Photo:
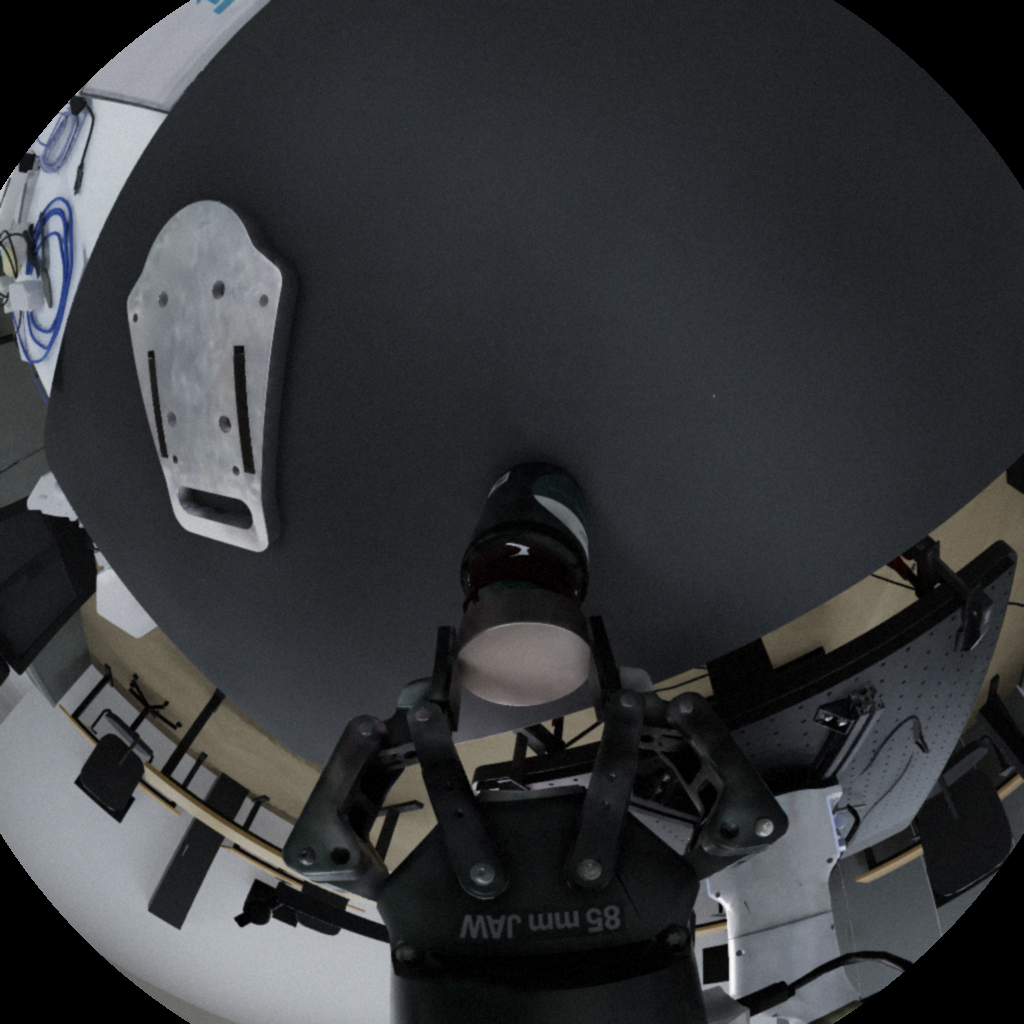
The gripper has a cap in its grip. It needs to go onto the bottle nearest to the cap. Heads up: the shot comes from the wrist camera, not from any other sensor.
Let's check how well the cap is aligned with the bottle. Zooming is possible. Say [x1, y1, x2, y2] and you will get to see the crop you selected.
[440, 550, 640, 750]
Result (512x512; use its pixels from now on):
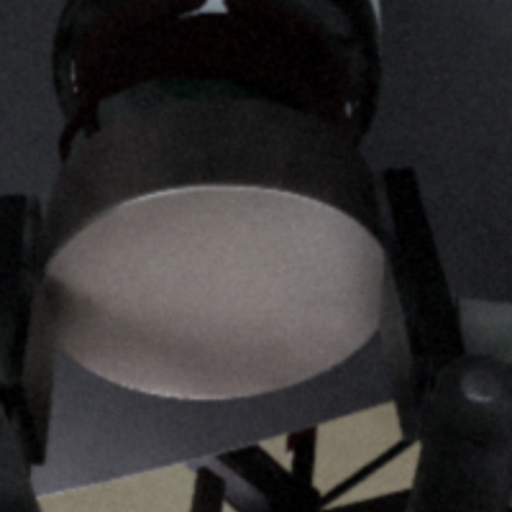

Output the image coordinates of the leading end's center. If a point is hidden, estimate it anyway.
(212, 219)

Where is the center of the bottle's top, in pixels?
(196, 179)

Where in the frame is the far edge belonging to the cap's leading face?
(193, 317)

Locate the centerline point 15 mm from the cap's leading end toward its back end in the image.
(216, 291)

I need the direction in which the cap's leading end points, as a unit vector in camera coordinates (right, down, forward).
[-0.02, -0.52, 0.85]

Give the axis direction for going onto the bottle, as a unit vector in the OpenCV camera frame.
[0.13, -0.46, 0.88]

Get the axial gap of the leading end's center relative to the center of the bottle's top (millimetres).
8.7 mm

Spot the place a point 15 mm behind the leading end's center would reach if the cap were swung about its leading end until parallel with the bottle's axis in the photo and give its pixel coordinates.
(201, 286)

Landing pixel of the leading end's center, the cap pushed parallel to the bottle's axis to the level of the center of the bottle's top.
(218, 184)

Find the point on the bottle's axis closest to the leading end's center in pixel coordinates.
(189, 214)

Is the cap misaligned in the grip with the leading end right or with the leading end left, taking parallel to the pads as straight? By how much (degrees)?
0°

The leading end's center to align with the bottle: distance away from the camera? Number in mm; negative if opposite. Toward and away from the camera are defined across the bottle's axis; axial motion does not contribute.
-0.3

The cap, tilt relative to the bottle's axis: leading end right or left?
left

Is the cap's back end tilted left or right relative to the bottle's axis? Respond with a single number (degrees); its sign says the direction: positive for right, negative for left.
+9

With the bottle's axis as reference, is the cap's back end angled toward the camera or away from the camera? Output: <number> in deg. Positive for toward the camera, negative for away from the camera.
-3

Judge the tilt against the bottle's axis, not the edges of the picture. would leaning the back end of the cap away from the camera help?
no

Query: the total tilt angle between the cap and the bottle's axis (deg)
10°
